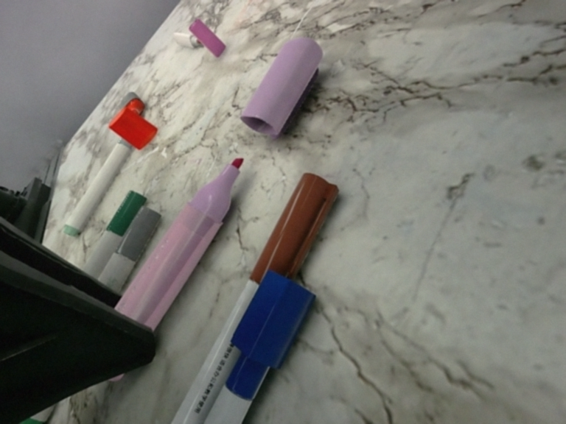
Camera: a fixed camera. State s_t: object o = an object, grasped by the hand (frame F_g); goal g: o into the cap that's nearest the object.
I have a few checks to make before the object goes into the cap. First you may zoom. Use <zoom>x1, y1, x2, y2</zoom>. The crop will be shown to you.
<zoom>170, 100, 310, 240</zoom>
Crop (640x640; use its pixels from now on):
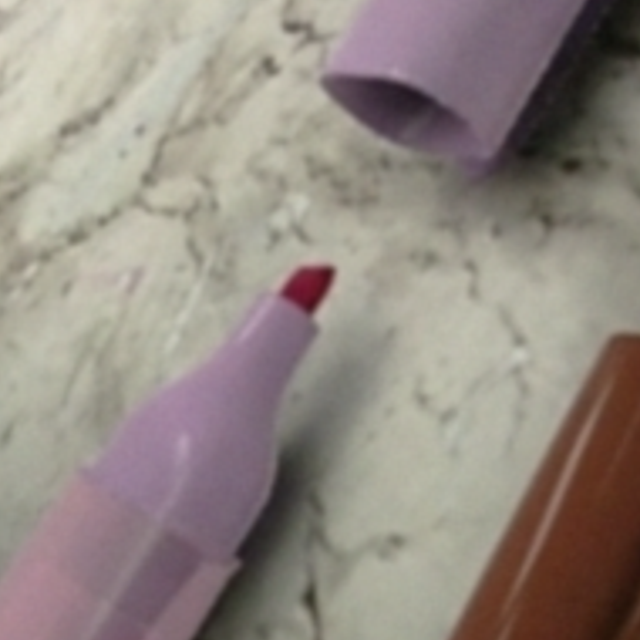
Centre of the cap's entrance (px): (404, 116)
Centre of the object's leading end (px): (324, 263)
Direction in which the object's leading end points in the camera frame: [0.53, -0.84, 0.14]
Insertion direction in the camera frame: [0.49, -0.87, 0.11]
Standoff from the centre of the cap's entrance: 16 mm
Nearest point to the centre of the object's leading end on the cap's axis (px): (323, 253)
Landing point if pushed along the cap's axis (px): (402, 130)

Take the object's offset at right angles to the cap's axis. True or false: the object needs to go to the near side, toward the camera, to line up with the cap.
True

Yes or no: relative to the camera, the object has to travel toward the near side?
Yes

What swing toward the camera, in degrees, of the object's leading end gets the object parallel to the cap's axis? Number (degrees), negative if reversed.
+1.2
